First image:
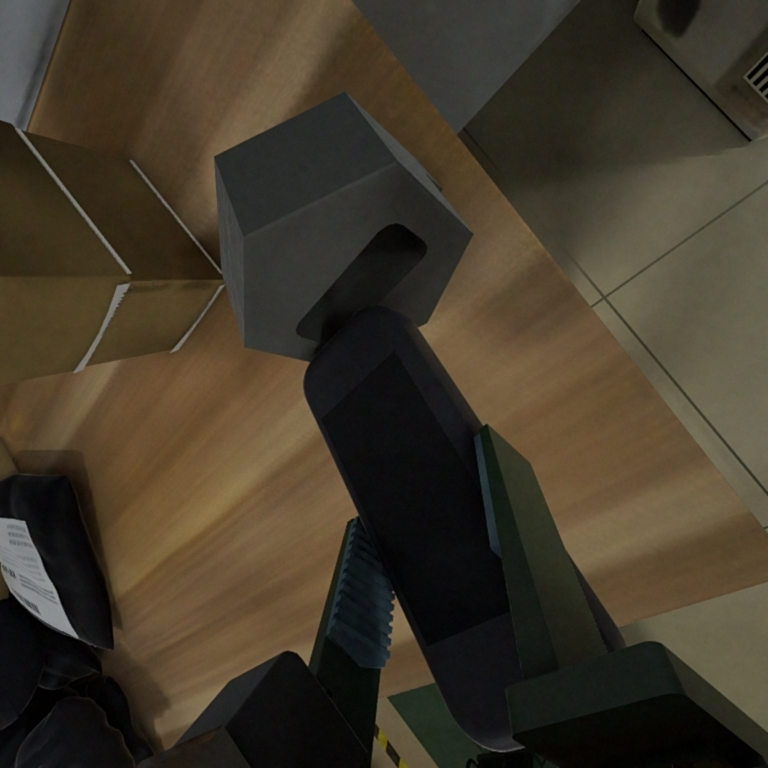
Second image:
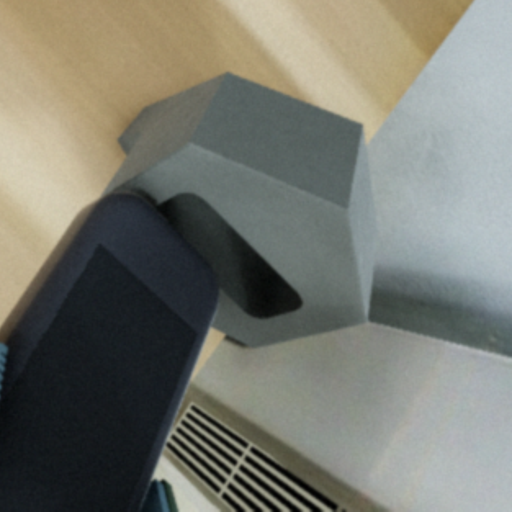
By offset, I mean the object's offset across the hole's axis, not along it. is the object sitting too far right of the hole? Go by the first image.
no
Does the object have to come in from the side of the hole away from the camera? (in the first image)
Yes
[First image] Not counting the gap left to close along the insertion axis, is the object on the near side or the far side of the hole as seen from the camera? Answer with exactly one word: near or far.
far
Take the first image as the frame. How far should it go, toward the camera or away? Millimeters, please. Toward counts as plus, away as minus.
+21.4 mm
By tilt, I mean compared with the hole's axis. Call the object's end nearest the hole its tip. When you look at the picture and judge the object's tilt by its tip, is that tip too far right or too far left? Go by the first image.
The tip is too far left.
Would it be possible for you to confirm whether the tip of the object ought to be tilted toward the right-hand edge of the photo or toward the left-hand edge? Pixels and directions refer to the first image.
It ought to be tilted toward the right-hand edge.
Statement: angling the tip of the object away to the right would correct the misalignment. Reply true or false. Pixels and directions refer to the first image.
true
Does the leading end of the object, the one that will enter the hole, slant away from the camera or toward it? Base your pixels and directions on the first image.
toward
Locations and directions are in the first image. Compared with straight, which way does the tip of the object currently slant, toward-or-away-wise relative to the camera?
Toward the camera
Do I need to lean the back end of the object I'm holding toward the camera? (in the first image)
Yes.
